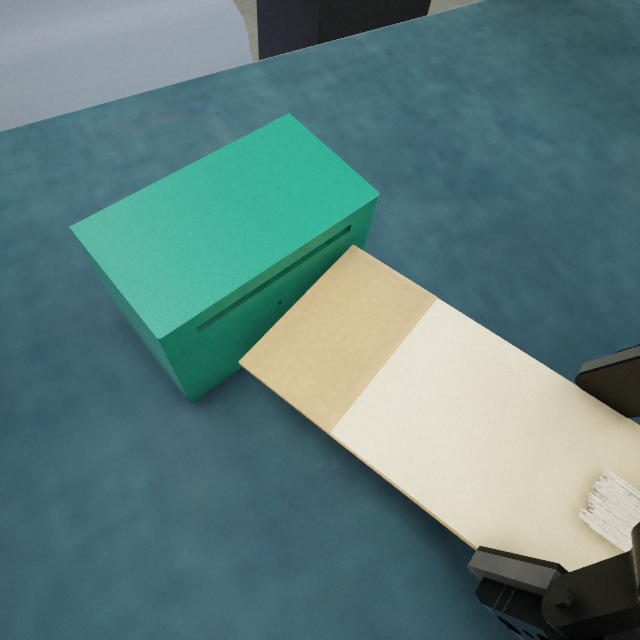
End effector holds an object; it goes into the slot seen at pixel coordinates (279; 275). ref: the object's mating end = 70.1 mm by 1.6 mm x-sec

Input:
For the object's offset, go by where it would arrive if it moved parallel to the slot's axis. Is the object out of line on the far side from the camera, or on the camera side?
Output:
On the far side from the camera, 11.7 mm.
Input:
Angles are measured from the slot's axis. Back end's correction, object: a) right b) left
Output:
b
